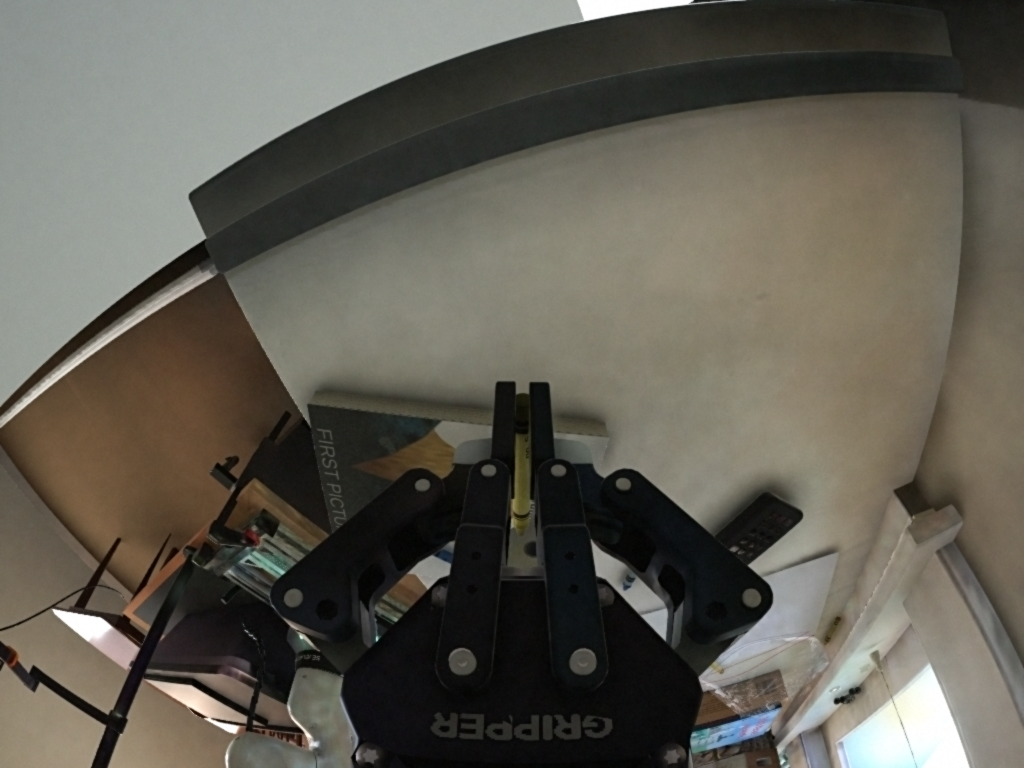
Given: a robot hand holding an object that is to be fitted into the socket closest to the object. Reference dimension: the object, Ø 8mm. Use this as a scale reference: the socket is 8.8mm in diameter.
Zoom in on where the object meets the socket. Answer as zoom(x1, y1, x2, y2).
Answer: zoom(480, 480, 580, 580)
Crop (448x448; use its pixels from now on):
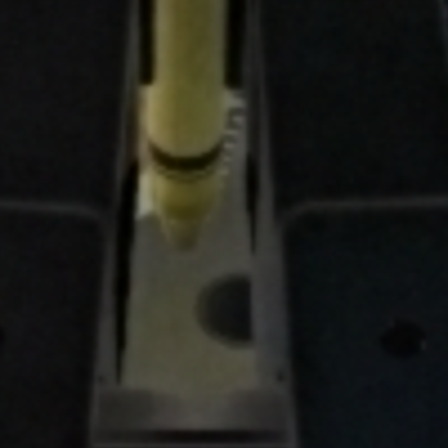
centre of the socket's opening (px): [243, 309]
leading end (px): [183, 244]
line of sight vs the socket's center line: 37.4 degrees
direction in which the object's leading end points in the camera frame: [0.01, 0.77, 0.63]
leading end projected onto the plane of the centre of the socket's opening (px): [183, 260]
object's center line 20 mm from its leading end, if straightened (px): [186, 126]
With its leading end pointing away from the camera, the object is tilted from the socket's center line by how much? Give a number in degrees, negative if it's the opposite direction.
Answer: 7.2
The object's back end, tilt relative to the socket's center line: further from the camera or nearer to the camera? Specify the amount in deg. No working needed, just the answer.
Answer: 7.2 degrees nearer
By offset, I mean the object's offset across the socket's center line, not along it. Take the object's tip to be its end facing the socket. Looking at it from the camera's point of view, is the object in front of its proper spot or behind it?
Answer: behind
